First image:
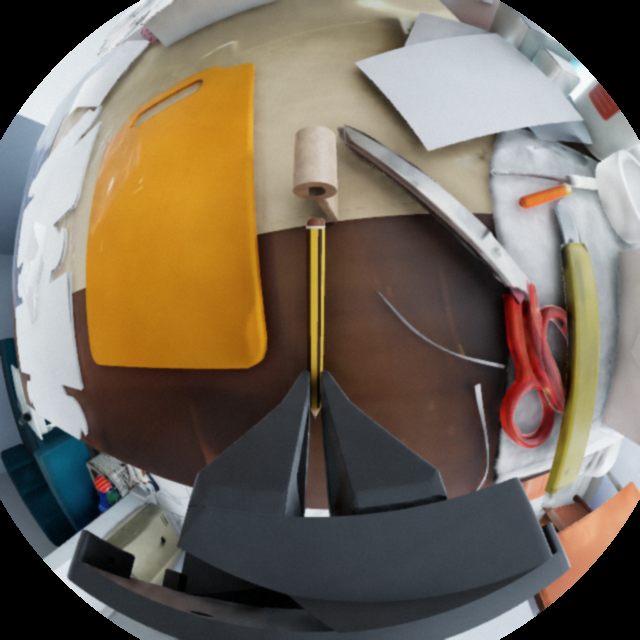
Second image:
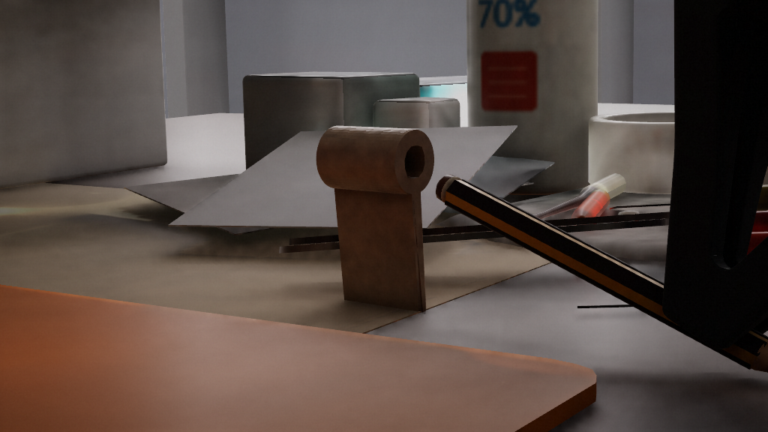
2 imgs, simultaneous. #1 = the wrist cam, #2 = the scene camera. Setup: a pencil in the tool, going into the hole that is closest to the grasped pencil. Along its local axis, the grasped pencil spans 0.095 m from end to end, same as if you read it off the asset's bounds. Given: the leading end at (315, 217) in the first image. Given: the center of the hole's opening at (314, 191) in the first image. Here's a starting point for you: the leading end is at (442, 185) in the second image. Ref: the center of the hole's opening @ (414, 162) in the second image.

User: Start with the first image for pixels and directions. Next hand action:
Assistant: Tilt the pencil's rear end 19 deg closer to the camera, pivoting on its leading end. Move the pencil 0.0050 m closer to the camera. Then guide it straight in.
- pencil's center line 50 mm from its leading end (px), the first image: (315, 342)
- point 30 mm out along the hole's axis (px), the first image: (314, 274)
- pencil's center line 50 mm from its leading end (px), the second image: (615, 277)
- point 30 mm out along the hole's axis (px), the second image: (522, 168)
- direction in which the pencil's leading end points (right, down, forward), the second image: [-0.70, -0.40, 0.60]
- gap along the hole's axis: 0.0084 m
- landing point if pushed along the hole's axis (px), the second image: (413, 183)
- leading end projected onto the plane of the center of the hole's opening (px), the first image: (315, 197)
